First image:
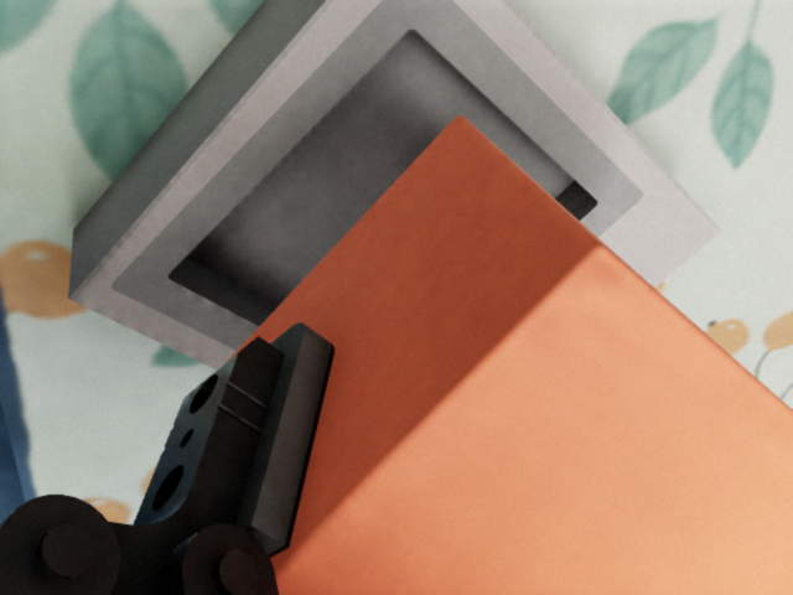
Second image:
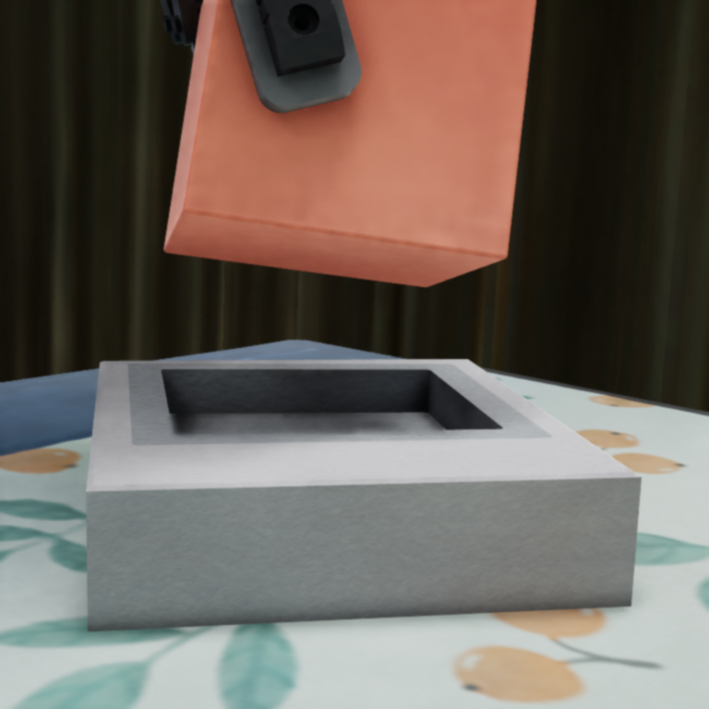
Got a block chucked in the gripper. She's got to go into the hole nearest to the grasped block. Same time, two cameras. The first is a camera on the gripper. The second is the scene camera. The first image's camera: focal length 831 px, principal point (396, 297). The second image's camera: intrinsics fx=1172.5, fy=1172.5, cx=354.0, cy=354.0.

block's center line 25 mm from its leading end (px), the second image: (331, 154)
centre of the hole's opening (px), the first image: (393, 238)
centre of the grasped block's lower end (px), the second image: (320, 255)
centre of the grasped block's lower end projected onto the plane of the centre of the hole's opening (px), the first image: (401, 247)
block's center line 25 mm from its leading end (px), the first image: (479, 415)
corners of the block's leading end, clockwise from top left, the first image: (448, 102), (677, 311), (446, 540), (199, 389)
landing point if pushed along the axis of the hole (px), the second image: (316, 399)
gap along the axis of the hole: 3.6 cm
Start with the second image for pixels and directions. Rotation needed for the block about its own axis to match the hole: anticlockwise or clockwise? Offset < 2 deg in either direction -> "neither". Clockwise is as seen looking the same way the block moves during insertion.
neither
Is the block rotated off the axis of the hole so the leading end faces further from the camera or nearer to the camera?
nearer
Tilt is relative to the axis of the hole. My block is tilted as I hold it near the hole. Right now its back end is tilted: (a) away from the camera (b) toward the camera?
a
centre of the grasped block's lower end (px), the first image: (446, 348)
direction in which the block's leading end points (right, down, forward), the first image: [-0.17, -0.41, 0.90]
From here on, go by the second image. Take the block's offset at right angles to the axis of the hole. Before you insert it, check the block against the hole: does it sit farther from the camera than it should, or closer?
Closer
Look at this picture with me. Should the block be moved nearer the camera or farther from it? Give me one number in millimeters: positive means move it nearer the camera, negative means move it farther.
-4 mm
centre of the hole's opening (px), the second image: (317, 396)
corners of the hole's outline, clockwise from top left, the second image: (161, 369), (427, 367), (504, 429), (170, 434)
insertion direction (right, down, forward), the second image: [-0.03, 0.98, 0.18]
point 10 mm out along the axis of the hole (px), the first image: (404, 263)
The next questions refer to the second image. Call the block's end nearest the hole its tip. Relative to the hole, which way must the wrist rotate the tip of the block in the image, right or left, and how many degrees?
Right, 5 degrees
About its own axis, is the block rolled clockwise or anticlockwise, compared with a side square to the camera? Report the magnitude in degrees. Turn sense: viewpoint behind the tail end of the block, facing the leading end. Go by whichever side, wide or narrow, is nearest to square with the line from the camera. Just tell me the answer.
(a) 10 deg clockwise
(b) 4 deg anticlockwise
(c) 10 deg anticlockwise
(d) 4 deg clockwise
c
